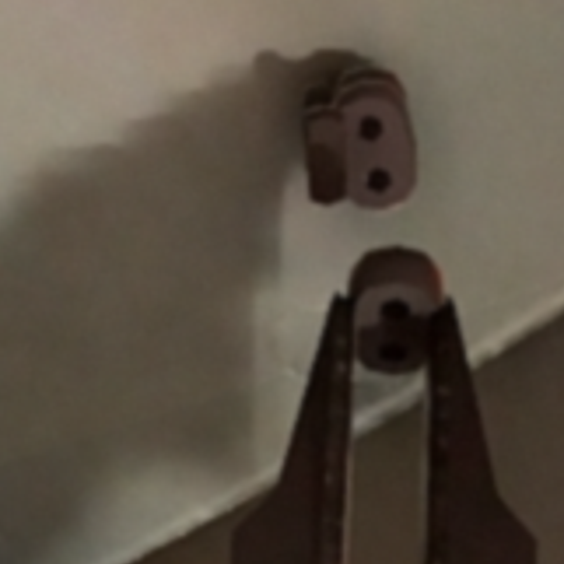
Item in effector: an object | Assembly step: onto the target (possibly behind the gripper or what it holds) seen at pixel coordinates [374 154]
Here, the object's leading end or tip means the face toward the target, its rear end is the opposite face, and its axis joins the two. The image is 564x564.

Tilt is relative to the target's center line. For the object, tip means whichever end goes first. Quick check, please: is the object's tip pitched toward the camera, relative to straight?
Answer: Yes
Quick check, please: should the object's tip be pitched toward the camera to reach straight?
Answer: No
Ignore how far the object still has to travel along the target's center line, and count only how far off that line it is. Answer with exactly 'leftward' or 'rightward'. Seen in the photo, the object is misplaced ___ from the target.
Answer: rightward
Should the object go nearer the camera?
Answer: Yes
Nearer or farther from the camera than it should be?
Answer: farther
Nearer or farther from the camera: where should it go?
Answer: nearer
